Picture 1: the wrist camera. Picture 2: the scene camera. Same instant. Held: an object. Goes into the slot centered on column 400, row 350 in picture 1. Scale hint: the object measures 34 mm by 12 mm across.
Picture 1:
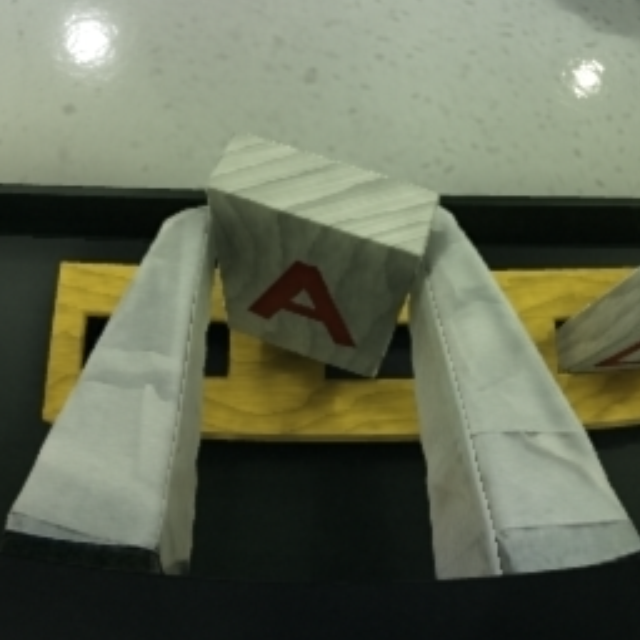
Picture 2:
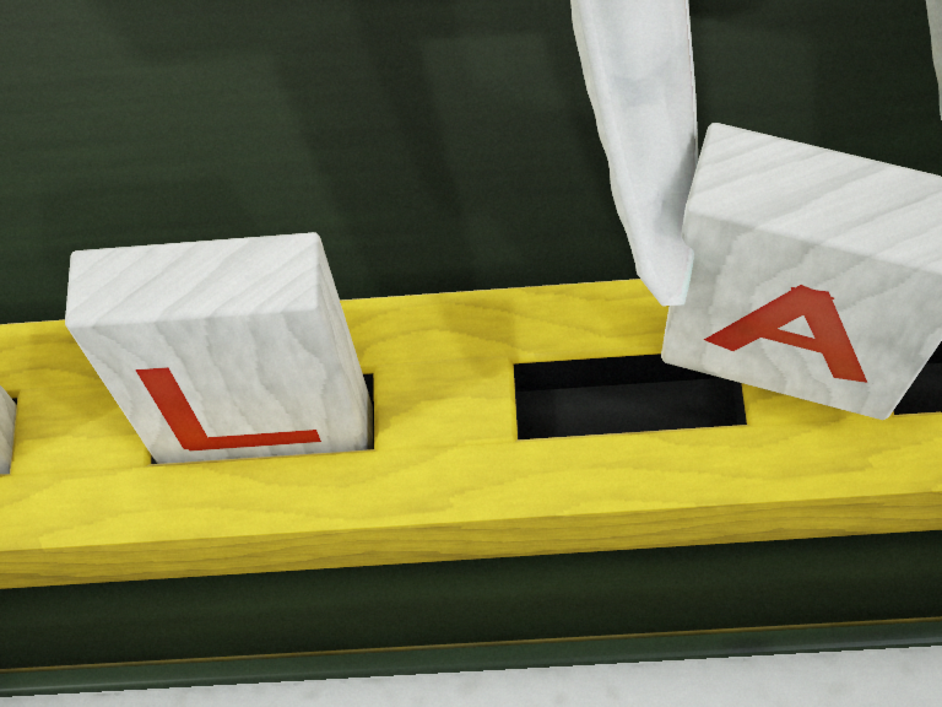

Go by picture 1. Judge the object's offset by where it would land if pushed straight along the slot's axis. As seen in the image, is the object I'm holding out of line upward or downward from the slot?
upward

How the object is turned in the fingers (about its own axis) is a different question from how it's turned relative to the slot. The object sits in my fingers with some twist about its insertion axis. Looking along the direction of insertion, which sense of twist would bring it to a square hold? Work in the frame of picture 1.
Counterclockwise

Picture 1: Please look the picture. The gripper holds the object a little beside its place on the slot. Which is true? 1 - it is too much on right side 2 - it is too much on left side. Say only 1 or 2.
2

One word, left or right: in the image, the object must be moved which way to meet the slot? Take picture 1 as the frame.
right

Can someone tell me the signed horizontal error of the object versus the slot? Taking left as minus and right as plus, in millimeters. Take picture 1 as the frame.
-22.2 mm

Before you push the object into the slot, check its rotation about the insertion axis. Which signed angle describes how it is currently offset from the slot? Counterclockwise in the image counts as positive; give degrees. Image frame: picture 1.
-20°

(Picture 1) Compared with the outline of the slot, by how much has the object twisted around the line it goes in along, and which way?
Clockwise, 20°.

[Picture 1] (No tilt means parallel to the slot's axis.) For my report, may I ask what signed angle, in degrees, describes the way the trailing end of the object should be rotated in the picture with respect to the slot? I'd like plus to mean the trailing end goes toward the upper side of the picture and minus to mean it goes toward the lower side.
-8°

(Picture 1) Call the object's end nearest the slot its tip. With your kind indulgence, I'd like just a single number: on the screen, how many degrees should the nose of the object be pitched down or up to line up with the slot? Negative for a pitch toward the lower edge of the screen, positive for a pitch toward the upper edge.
+8°

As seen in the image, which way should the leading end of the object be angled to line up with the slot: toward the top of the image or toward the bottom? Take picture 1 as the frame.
top
